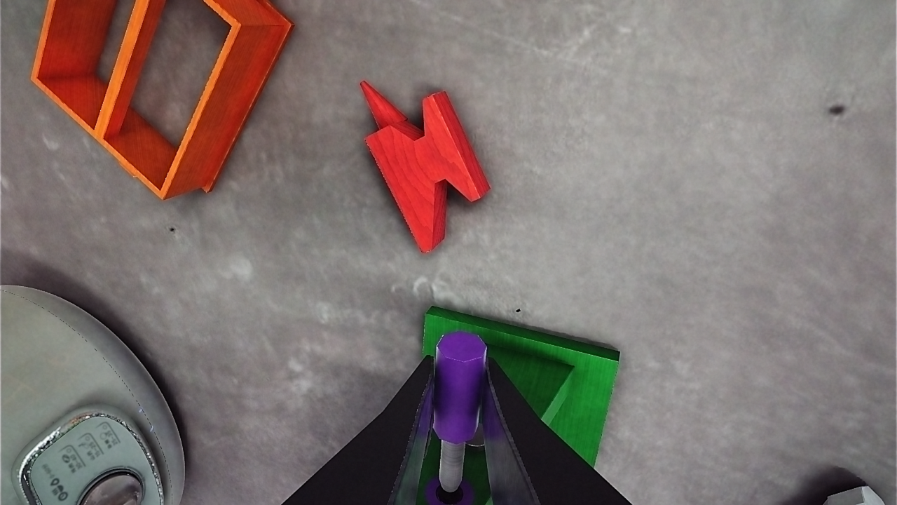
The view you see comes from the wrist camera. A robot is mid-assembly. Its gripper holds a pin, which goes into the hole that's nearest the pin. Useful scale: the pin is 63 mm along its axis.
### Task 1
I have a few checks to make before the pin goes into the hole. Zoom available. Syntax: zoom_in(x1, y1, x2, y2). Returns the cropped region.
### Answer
zoom_in(390, 385, 510, 505)
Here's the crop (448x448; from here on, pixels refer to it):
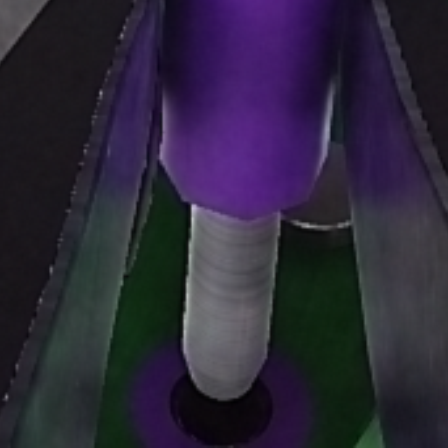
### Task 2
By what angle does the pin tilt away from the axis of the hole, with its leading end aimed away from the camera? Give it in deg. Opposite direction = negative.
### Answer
6
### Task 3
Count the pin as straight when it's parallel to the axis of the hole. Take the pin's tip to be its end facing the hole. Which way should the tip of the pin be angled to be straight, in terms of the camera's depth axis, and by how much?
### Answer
Toward the camera, 6°
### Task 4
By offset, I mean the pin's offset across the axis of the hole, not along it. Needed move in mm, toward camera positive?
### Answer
-2.8 mm
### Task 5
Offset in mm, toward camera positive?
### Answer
2.8 mm
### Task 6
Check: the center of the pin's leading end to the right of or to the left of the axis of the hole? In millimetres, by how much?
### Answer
0.1 mm left
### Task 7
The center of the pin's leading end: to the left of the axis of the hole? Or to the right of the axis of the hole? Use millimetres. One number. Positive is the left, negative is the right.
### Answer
0.1
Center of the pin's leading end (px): x=222, y=374
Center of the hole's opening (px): x=221, y=405
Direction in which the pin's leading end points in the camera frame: [-0.06, 0.87, 0.48]
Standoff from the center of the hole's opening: 6.9 mm
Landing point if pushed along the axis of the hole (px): x=218, y=428
